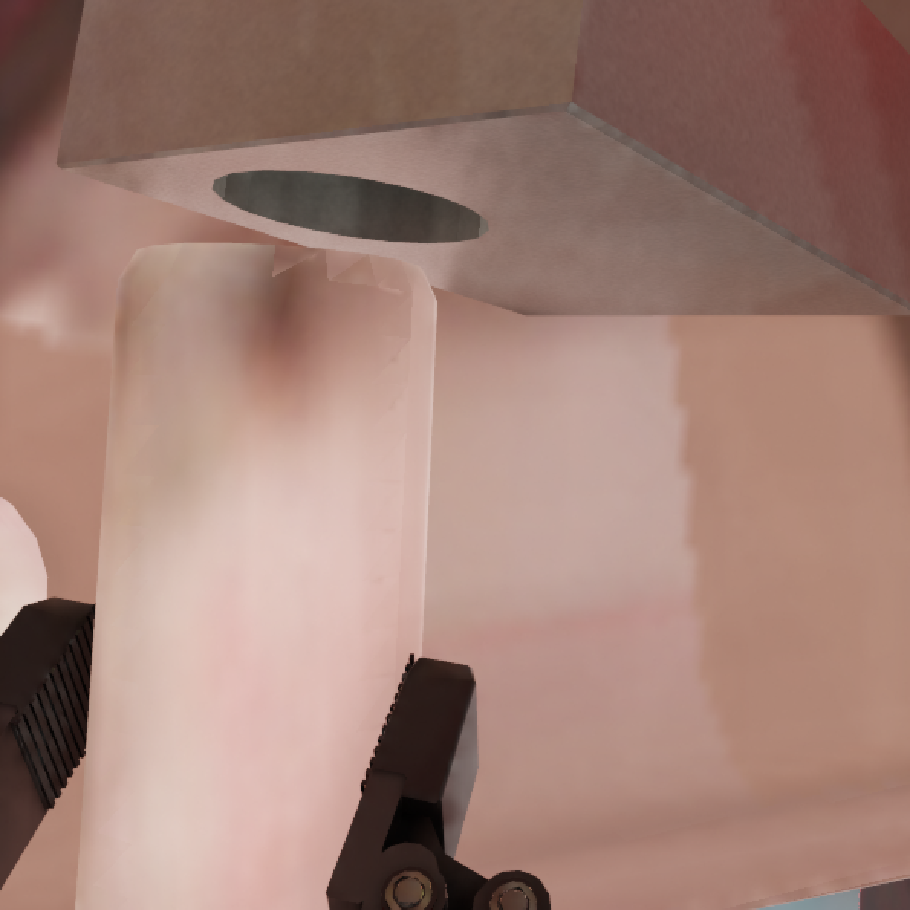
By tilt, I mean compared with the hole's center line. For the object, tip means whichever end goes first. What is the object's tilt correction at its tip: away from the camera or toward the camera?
The tip needs 3° away from the camera.
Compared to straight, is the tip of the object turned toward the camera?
Yes
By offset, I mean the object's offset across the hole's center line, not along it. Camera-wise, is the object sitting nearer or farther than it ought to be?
nearer
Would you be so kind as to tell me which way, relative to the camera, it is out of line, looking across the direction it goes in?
Toward the camera
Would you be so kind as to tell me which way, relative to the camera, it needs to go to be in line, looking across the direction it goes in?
Away from the camera
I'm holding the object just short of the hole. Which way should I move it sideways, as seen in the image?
Right.
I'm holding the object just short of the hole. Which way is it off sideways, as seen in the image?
Left.
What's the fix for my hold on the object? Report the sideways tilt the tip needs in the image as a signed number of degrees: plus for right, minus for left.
5°
